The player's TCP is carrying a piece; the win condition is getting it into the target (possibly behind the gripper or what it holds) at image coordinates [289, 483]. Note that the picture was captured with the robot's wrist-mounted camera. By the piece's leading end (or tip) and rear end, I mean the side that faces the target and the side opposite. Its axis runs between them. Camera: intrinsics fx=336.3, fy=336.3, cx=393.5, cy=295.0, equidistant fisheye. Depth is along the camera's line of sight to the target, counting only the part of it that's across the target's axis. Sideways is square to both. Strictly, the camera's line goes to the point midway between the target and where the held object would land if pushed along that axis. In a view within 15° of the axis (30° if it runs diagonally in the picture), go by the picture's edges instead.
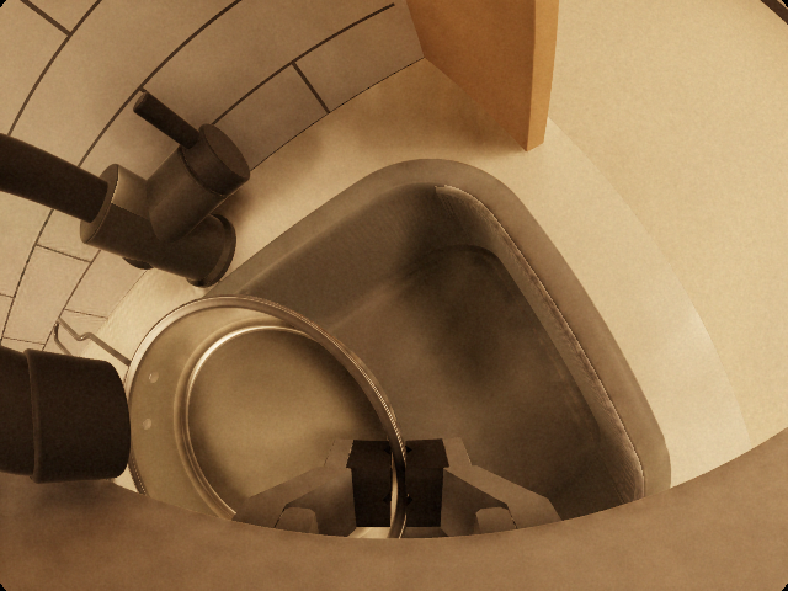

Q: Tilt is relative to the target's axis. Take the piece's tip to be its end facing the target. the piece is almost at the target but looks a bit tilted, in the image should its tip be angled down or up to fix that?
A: its tip should be angled down.

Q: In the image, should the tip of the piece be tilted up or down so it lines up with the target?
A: down

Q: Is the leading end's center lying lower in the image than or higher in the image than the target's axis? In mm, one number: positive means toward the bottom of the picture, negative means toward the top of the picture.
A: -16

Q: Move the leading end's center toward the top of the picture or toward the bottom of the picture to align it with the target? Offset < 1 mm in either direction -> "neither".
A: down

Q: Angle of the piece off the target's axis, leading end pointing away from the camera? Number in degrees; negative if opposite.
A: 7

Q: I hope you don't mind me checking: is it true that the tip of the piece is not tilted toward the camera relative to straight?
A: Yes
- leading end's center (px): (275, 442)
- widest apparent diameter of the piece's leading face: 235 px
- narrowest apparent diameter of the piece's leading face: 197 px
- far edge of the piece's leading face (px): (200, 475)
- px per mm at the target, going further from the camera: 2.0
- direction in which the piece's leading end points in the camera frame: [0.10, 0.11, 0.99]
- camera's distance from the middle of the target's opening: 13.4 cm
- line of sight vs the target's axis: 39°
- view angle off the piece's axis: 32°
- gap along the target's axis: 8 mm
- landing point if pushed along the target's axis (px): (288, 438)
